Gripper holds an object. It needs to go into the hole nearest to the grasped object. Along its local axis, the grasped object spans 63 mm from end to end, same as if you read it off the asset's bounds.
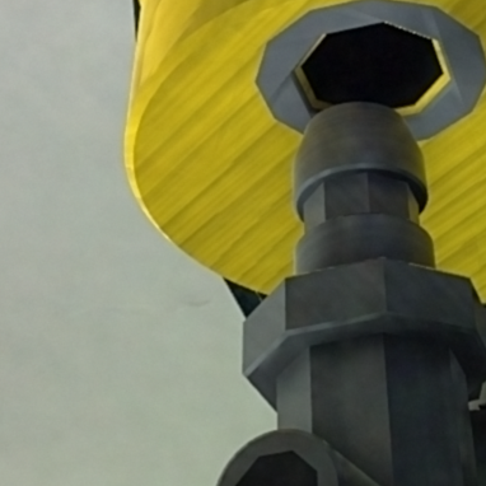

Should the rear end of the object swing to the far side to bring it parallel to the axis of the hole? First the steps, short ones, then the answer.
If it were straight, the object would be seen about 52° from end-on
It's seen about 54° from end-on
Its rear end leans 54 - 52 = 2° to the far side, so its leading end points to the near side
So: no
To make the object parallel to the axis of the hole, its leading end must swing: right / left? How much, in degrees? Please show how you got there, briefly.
Leading end at (356, 130)
30 mm back along its center line: (376, 450)
If it were straight, that would be at (371, 445)
The difference has a component of 4.8 px right
At about 13.15 px/mm, that's 4.8 / 13.15 = 0.4 mm
Its rear end leans asin(0.4 / 30) = 1° that way, so its leading end points left
So: 1° right
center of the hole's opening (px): (372, 77)
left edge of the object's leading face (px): (300, 134)
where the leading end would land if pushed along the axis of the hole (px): (353, 79)
